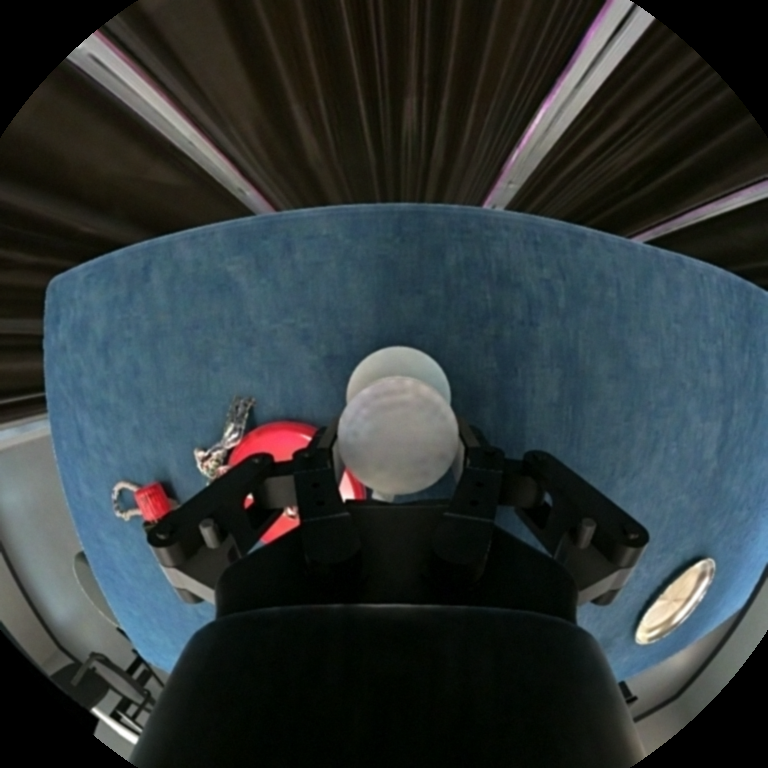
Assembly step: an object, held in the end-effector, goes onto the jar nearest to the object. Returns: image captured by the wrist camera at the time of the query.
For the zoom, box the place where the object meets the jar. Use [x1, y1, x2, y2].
[260, 300, 530, 570]
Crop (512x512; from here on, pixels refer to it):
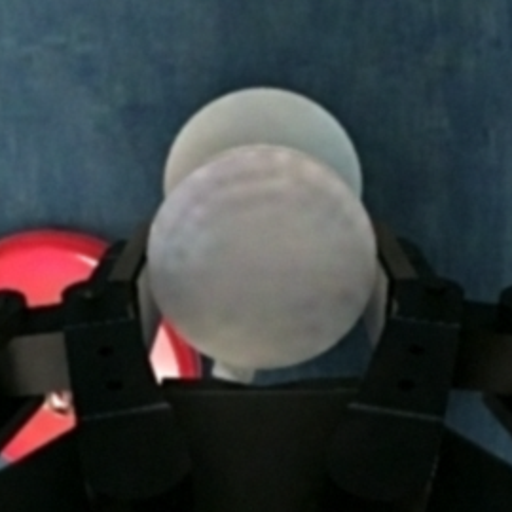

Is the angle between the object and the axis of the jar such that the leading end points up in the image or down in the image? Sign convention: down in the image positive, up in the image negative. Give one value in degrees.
0.0

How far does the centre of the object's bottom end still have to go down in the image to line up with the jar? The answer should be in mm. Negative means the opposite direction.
-15

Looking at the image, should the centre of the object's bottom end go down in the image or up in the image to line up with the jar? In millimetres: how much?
Up, 15 mm

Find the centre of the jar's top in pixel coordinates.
[262, 188]

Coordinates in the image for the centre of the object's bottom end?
[261, 253]

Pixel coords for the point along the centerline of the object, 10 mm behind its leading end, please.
[261, 265]

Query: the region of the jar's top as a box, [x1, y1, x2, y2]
[163, 87, 362, 283]

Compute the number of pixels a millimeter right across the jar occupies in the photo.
4.1

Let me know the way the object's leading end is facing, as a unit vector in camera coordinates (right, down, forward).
[0.05, -0.12, 0.99]

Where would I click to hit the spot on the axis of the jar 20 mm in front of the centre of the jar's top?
[262, 204]

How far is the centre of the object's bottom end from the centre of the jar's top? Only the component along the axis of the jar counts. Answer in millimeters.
Can't tell exactly when looking along the axis: roughly 2 to 17 mm. A side view would settle it.

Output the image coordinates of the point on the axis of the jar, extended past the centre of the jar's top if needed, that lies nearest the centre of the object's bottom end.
[262, 191]

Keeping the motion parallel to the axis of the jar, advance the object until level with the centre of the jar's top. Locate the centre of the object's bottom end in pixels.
[261, 247]
